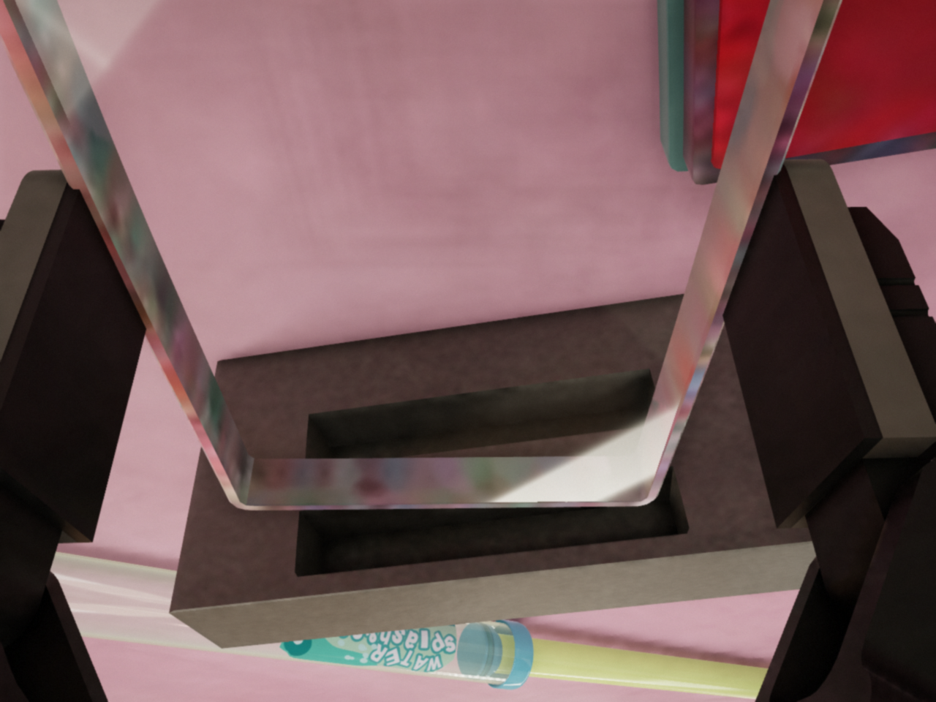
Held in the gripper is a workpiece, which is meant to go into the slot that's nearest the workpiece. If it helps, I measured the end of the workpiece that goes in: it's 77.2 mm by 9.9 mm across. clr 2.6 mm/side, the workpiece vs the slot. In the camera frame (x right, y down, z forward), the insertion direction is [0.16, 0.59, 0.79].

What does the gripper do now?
Tilt the workpiece's back end 12 degrees to the left, pivoting on its leading end. Shift the workpiece 4.8 mm to the right. Then push it straight in.

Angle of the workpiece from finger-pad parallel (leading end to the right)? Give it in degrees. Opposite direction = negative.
-2
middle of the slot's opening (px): [484, 521]
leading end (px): [444, 486]
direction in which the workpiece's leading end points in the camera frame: [-0.03, 0.66, 0.75]
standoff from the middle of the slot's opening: 23.4 mm
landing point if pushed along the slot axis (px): [465, 537]
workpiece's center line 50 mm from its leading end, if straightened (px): [373, 316]
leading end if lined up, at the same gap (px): [465, 469]
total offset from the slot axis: 5.1 mm
